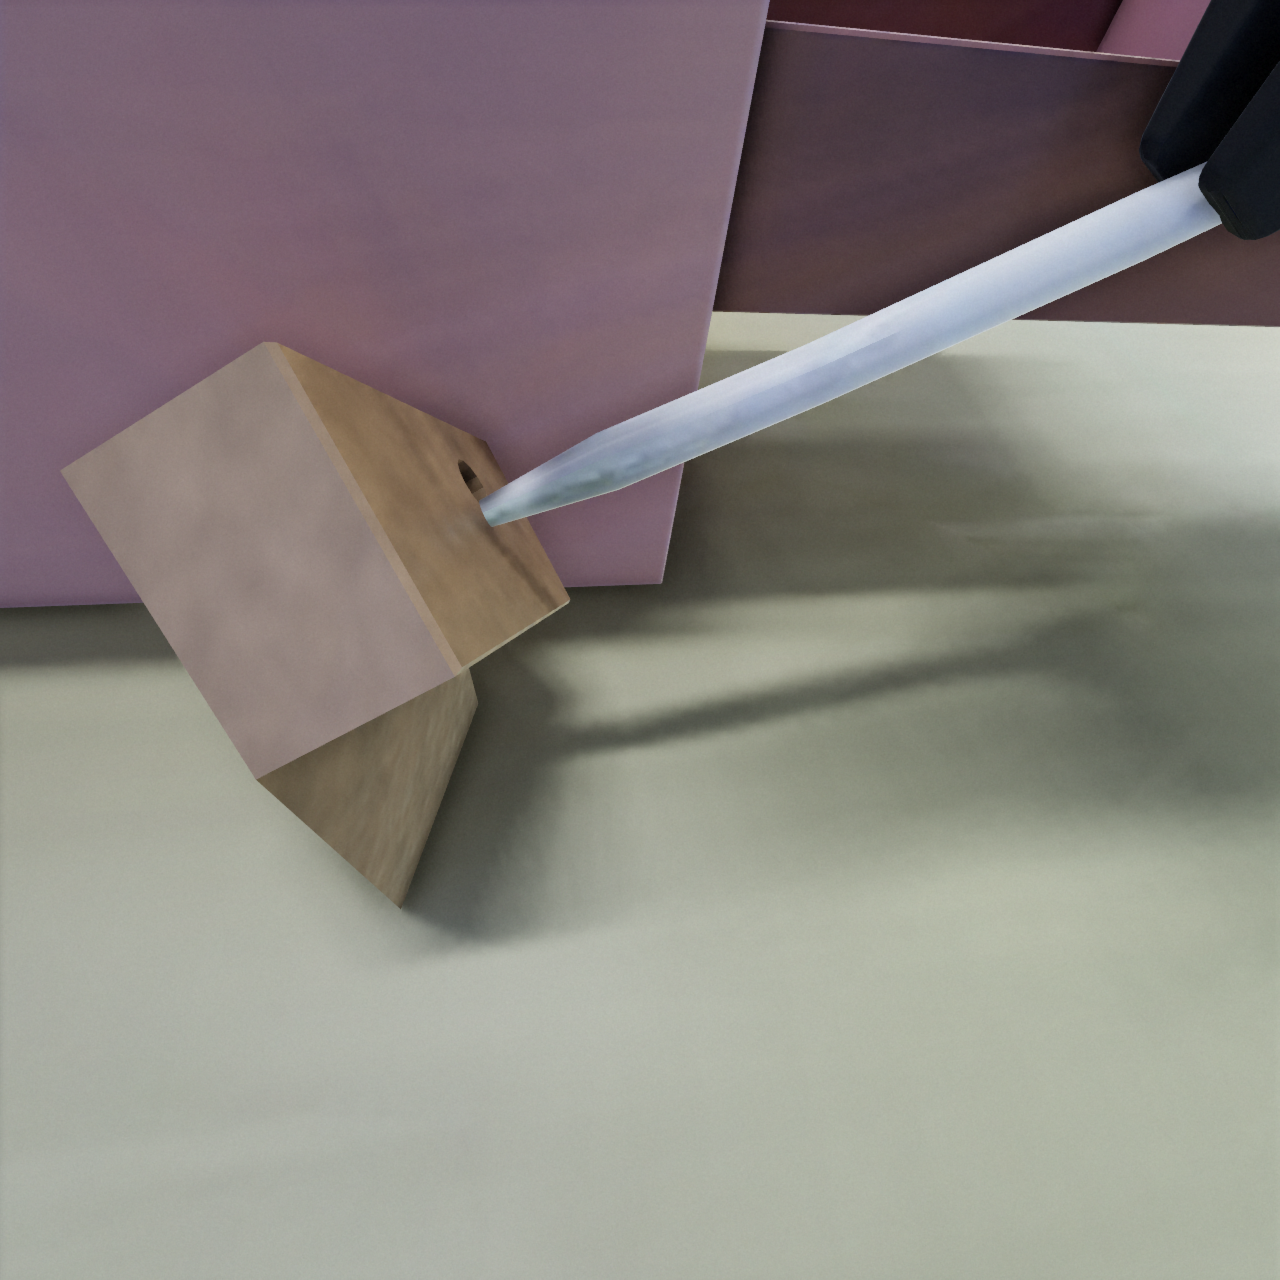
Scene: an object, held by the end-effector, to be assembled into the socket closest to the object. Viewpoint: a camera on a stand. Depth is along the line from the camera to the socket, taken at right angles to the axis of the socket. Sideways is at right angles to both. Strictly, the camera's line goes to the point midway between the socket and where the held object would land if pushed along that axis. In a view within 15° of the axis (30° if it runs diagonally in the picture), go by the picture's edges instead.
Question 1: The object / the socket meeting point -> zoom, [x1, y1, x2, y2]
[390, 340, 690, 640]
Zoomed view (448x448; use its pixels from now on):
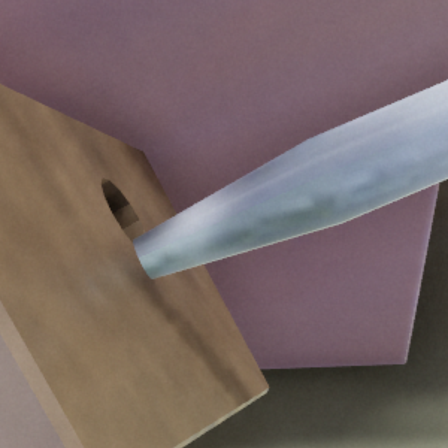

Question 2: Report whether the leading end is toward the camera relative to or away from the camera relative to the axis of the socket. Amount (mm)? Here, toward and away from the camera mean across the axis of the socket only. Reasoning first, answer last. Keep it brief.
Leading end at (142, 260), socket at (126, 216)
Gap along the axis ≈ 1.1 mm
Pushed straight in, it lands at (130, 266)
Its miss has a component of 22.2 px toward the camera
Scale that way ≈ 3.24 px/mm
Offset = 22.2 / 3.24 = 6.9 mm
Answer: toward, 6.9 mm

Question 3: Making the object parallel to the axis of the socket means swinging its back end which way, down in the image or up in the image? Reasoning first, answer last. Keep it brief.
Leading end at (142, 260)
20 mm back along its center line: (385, 152)
If it were straight, that would be at (376, 130)
The difference has a component of 24.6 px down in the image
At about 14.07 px/mm, that's 24.6 / 14.07 = 1.7 mm
Its back end leans asin(1.7 / 20) = 5° that way, so its leading end points up in the image
Answer: up

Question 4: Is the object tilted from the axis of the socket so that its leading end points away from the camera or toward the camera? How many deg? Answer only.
toward, 5°

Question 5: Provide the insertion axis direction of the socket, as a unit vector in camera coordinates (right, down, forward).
[-0.89, 0.45, 0.13]

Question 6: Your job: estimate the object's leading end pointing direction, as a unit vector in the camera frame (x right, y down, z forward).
[-0.92, 0.40, 0.02]

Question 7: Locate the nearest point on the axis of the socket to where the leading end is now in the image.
(137, 210)
